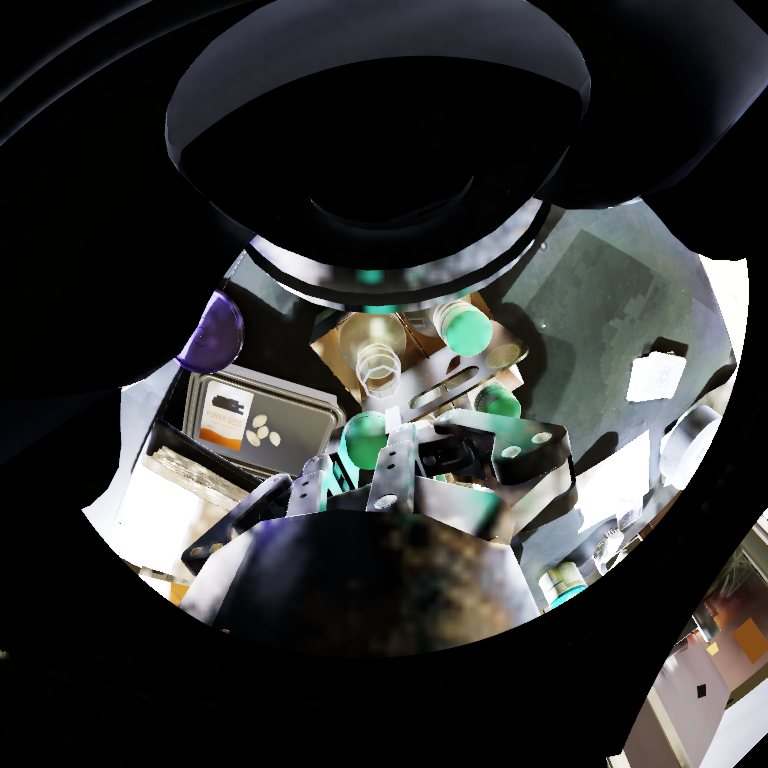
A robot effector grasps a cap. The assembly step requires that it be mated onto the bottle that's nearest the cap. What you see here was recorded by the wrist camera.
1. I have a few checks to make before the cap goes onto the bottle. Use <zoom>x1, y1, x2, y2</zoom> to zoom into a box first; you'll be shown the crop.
<zoom>280, 320, 440, 480</zoom>
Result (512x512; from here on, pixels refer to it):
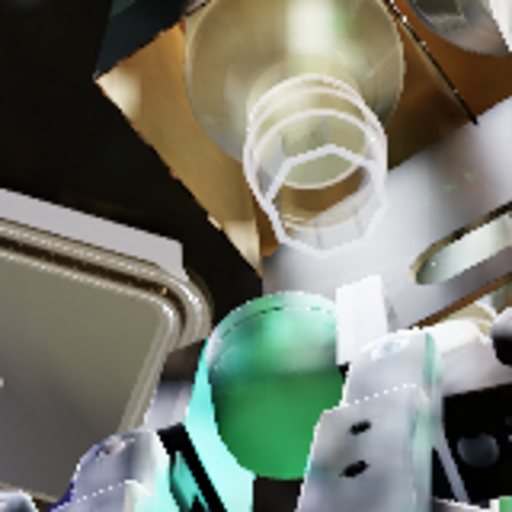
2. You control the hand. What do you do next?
Tilt the cap's rear end 2° left and 12° toward the camera, pivoting on its leading end. Move the cap 11.3 mm right and 18.8 mm toward the camera. Then slide it straight on.
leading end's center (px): [283, 349]
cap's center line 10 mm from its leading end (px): [292, 393]
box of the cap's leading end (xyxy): [206, 291, 358, 402]
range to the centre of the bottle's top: 18.8 cm
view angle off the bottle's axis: 26°
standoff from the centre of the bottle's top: 12.1 mm
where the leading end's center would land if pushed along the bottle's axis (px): [278, 311]
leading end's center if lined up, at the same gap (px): [335, 236]
